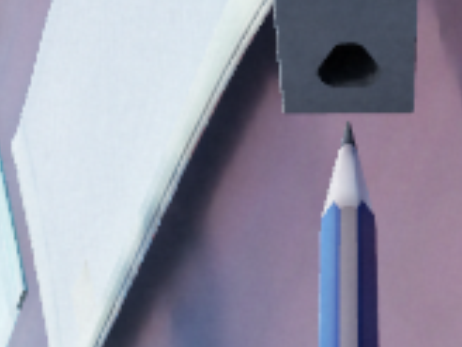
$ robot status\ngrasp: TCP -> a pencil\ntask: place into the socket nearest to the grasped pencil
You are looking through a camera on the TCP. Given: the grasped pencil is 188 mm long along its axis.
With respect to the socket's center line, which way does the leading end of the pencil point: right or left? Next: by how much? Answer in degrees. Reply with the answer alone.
0°
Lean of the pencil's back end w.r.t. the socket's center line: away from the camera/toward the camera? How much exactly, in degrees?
8° toward
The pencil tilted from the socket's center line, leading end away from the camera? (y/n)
yes
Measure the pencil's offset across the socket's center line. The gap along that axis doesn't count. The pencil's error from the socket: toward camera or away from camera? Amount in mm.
Away from camera, 4.7 mm.
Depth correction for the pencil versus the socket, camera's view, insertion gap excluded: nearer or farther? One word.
nearer
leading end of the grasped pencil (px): (348, 122)
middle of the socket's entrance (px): (349, 67)
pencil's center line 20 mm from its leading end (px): (348, 223)
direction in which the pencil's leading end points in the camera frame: [-0.02, -0.73, 0.68]
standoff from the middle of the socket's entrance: 6.1 mm
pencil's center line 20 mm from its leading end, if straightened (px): (347, 238)
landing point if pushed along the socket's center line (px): (348, 90)
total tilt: 8°
